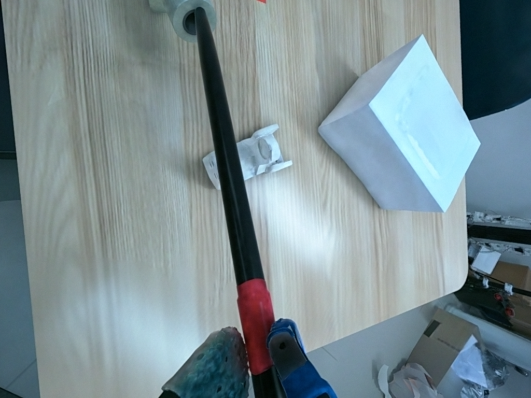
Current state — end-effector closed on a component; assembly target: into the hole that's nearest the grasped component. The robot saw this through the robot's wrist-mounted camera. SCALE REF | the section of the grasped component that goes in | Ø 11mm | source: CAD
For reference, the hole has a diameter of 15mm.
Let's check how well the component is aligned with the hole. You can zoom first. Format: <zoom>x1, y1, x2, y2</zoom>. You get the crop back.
<zoom>140, 0, 240, 100</zoom>
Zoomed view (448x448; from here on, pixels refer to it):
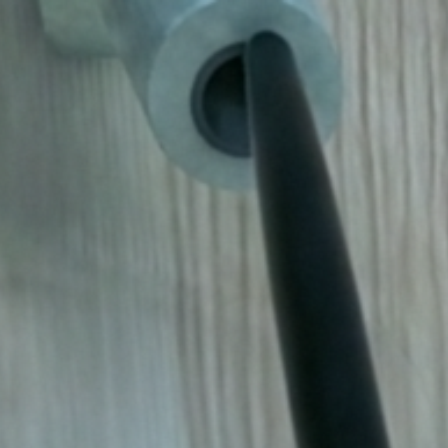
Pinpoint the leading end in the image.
[268, 50]
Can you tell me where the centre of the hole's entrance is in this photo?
[249, 102]
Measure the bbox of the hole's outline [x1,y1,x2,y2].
[201, 53, 295, 148]
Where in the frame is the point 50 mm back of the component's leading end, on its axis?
[313, 290]
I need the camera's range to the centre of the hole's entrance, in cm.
19.6 cm
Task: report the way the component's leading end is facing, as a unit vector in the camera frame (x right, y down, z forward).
[-0.22, -0.92, 0.31]
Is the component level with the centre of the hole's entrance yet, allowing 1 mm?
yes
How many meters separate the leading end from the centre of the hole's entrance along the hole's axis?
0.0005 m
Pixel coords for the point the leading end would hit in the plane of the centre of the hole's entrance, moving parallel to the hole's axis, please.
[267, 47]
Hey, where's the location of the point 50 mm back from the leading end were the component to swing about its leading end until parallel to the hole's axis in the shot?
[400, 346]
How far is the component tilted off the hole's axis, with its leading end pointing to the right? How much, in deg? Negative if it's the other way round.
9
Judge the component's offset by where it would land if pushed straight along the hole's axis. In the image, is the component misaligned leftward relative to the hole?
No
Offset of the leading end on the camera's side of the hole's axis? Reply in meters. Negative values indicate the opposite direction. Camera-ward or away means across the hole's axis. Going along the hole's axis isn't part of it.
0.0064
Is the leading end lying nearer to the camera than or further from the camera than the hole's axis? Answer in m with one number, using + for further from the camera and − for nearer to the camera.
-0.0064
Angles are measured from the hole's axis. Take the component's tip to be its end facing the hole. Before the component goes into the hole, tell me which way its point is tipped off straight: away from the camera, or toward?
Away
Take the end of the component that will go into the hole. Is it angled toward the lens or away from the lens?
Away from the lens
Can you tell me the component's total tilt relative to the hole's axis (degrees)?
19°
